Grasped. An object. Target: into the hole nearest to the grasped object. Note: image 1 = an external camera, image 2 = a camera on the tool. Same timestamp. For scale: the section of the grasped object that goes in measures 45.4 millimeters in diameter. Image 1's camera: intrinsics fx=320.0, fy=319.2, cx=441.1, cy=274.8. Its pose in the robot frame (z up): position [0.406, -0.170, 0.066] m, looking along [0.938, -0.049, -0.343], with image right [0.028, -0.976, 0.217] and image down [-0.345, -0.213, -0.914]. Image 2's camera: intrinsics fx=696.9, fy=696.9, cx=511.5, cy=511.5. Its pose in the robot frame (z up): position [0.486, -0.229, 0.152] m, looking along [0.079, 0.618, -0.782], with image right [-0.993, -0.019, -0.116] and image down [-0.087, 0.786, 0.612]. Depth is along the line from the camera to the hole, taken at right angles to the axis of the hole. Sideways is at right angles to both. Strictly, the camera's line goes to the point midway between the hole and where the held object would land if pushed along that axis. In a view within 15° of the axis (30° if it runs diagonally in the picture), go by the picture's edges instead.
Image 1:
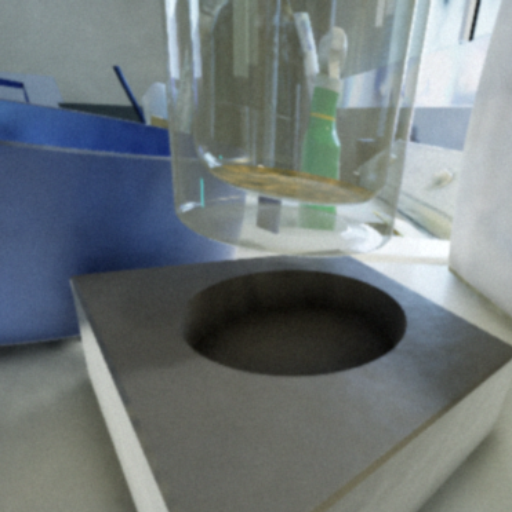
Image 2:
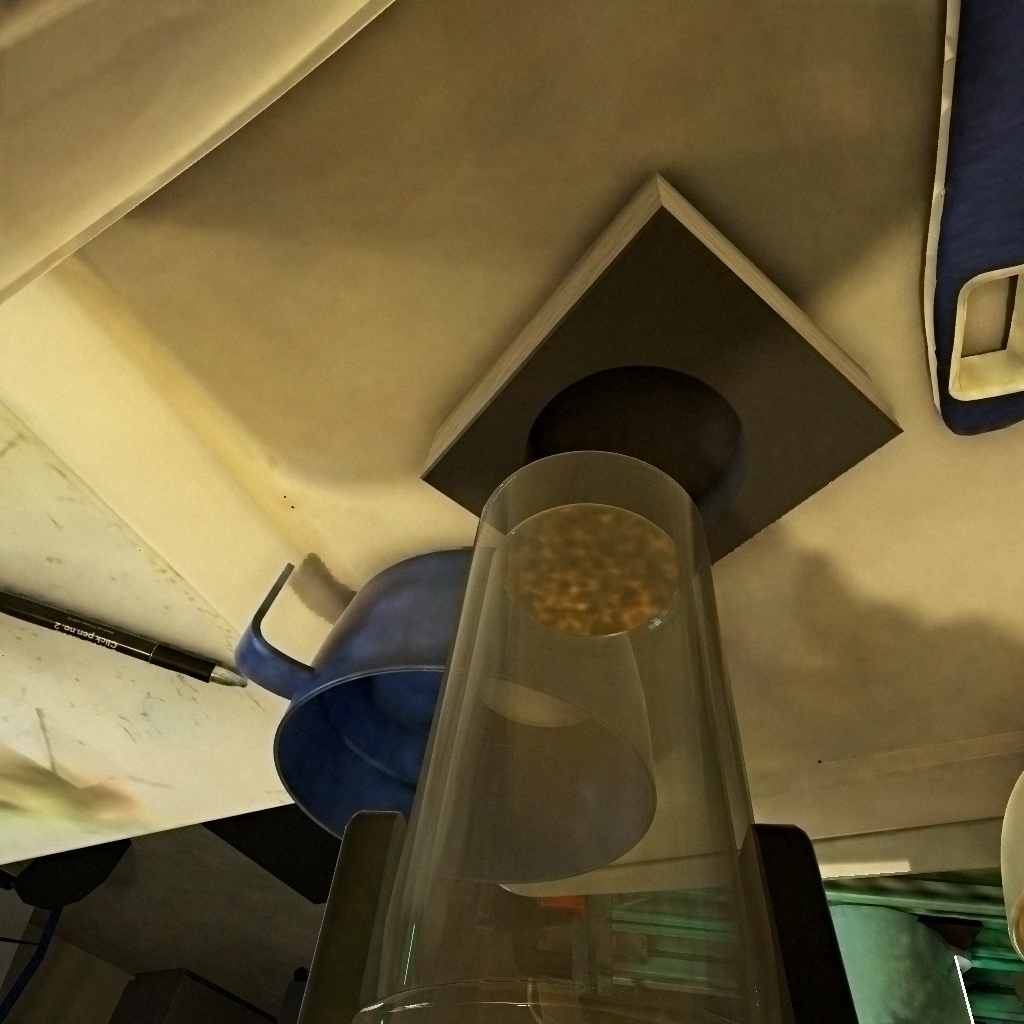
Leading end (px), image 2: [589, 539]
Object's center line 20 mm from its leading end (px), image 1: [303, 137]

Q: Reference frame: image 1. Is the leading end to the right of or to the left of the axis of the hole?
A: Left

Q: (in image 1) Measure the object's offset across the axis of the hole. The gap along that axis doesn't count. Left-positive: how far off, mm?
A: 4 mm

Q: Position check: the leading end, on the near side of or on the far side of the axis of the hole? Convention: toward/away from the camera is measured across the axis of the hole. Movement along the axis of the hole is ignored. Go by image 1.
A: Far side

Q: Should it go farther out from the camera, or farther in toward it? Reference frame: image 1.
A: Farther in toward the camera, 11 mm.
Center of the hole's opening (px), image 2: [633, 466]
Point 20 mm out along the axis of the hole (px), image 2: [635, 524]
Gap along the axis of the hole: 17 mm
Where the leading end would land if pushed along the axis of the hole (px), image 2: [591, 490]
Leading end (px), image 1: [297, 225]
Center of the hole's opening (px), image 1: [307, 309]
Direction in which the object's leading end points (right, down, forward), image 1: [-0.22, 0.91, 0.35]
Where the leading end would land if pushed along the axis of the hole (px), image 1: [293, 289]

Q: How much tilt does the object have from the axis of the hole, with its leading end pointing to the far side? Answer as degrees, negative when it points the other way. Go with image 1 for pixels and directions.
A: 0.4
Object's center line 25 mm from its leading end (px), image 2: [586, 631]
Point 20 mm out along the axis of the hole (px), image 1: [314, 227]
